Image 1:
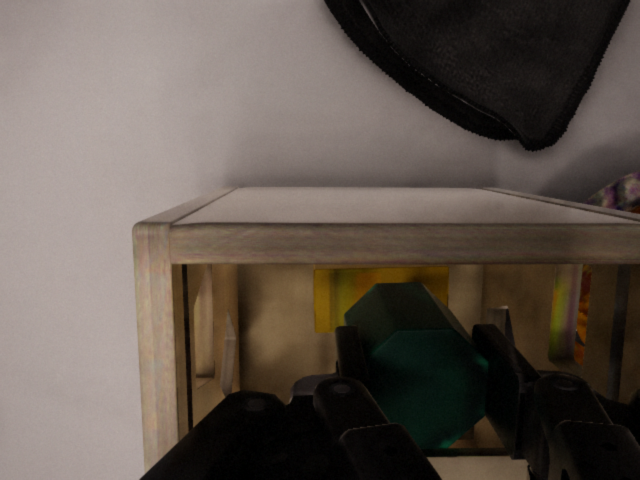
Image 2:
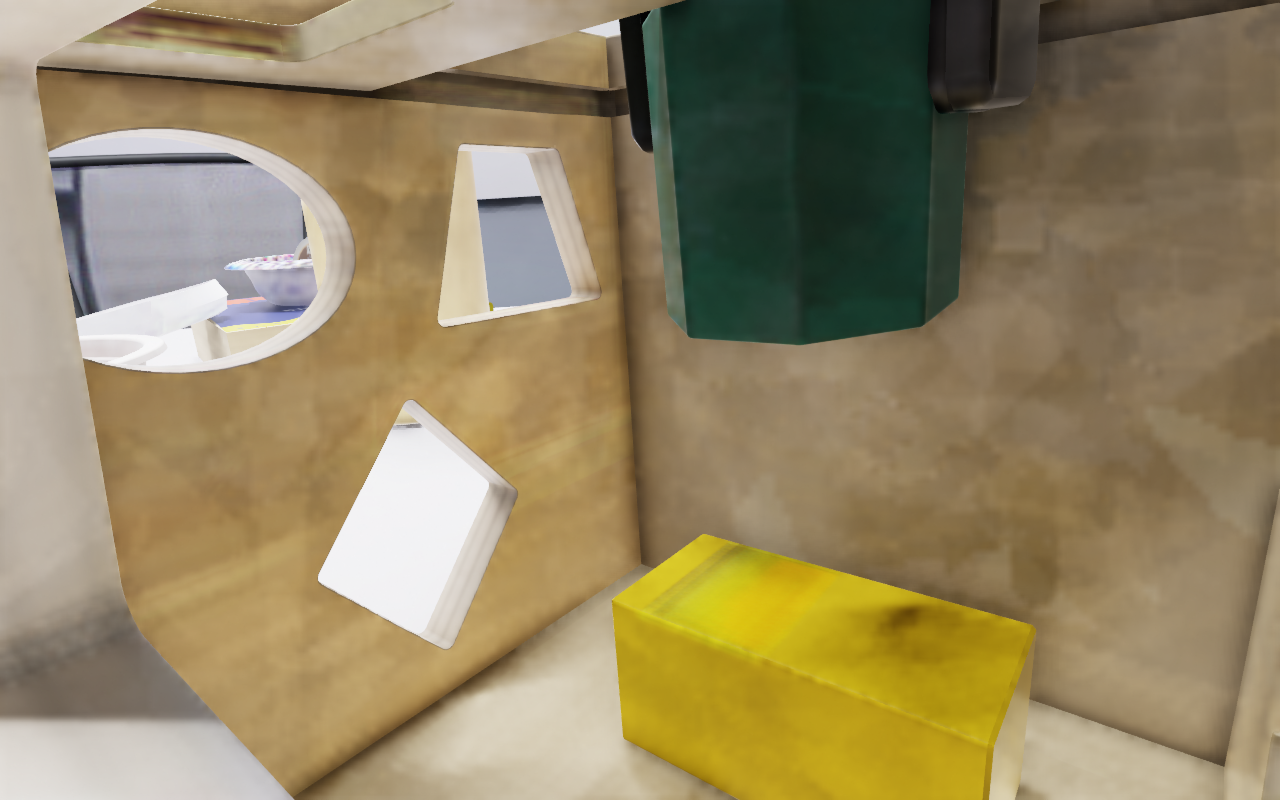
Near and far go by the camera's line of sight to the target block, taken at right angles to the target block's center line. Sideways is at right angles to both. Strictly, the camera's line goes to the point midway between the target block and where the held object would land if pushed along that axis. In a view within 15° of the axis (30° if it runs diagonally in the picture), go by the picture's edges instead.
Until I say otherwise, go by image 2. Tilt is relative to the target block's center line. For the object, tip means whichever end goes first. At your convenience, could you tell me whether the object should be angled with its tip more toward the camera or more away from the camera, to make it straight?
Toward
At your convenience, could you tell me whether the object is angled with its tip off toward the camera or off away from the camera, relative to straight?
Away
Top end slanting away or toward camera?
toward
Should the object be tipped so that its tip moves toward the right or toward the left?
Its tip should move toward the left.
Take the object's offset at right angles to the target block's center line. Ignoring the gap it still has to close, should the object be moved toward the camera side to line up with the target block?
Yes
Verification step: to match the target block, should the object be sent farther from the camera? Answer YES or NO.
NO
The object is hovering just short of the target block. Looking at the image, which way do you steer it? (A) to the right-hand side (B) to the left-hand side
A
